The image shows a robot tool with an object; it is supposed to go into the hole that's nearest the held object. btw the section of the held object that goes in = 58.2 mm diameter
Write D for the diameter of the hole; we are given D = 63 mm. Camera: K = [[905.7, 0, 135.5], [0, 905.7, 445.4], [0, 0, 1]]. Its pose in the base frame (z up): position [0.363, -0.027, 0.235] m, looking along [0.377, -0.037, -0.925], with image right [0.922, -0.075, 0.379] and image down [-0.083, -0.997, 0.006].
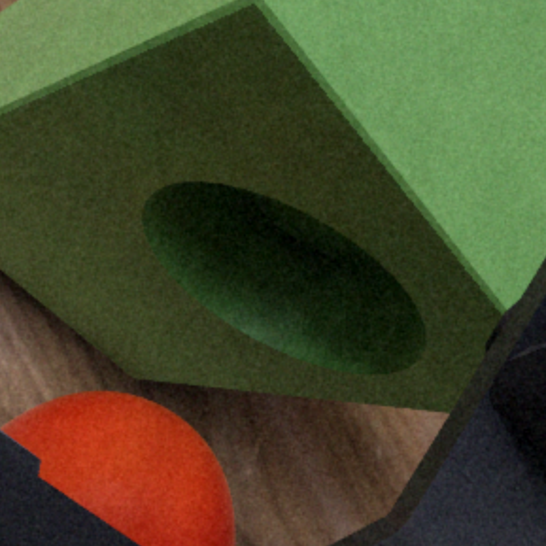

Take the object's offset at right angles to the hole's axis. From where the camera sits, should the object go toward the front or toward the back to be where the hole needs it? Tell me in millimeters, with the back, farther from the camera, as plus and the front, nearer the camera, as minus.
-10.9 mm

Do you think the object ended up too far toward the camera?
No

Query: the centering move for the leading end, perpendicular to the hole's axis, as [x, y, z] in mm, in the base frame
[2.2, -1.7, 12.8]

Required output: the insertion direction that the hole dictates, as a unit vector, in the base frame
[0.60, 0.80, 0.00]

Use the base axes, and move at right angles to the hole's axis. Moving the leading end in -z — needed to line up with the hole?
No

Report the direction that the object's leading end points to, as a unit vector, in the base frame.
[0.59, 0.81, 0.02]

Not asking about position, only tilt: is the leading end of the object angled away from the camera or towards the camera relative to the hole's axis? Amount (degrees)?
Towards, 1°

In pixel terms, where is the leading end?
(164, 412)

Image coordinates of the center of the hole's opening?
(277, 287)

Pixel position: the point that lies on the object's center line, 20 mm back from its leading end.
(116, 495)

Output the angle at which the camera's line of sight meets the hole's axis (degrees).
66°

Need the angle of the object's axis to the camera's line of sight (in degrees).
77°

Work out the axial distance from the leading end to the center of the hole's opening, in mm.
31.5 mm

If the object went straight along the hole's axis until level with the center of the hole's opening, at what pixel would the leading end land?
(236, 288)

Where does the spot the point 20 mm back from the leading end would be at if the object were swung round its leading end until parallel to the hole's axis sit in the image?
(116, 494)

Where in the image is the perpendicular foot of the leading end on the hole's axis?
(202, 418)
